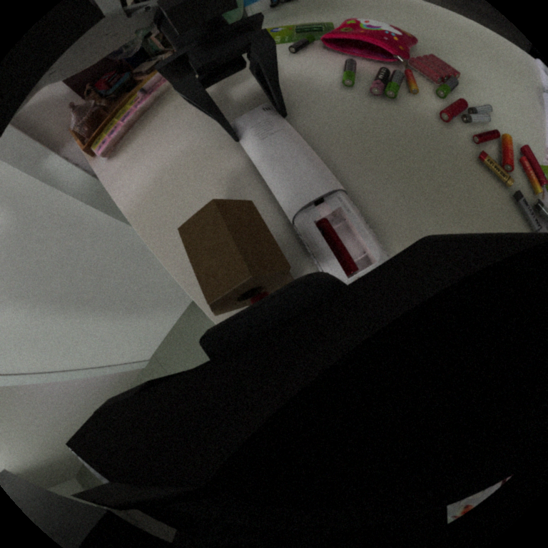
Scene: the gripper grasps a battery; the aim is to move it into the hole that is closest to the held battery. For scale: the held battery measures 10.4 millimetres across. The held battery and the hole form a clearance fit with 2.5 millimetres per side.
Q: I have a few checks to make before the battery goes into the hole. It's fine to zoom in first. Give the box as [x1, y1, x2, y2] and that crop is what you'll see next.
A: [200, 240, 300, 340]
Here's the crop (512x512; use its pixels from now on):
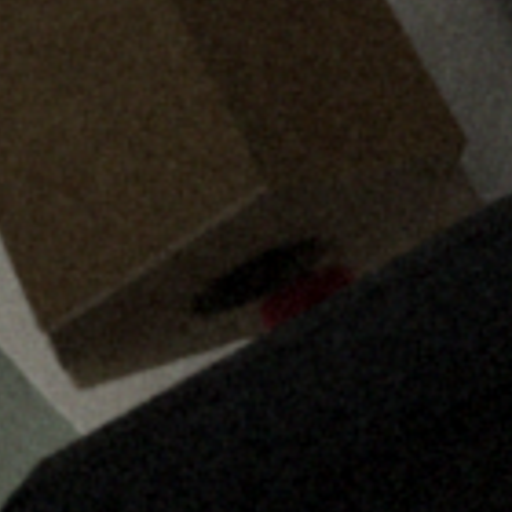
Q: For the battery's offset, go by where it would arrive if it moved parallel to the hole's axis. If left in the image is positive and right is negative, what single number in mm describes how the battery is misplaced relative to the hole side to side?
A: -3.2 mm
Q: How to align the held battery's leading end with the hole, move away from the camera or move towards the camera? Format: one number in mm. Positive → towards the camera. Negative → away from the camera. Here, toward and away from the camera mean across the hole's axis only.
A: -1.8
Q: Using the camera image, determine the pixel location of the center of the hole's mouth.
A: (260, 277)
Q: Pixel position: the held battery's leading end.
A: (302, 288)
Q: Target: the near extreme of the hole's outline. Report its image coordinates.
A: (249, 259)
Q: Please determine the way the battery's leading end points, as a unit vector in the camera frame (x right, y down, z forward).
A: [-0.46, -0.82, 0.34]
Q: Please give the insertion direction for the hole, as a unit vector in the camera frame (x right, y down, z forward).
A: [-0.46, -0.84, 0.27]
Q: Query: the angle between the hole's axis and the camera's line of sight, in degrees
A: 76
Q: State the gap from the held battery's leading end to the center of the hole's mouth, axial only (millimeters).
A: 3.3
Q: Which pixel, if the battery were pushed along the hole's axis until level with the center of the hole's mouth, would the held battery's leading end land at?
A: (287, 258)
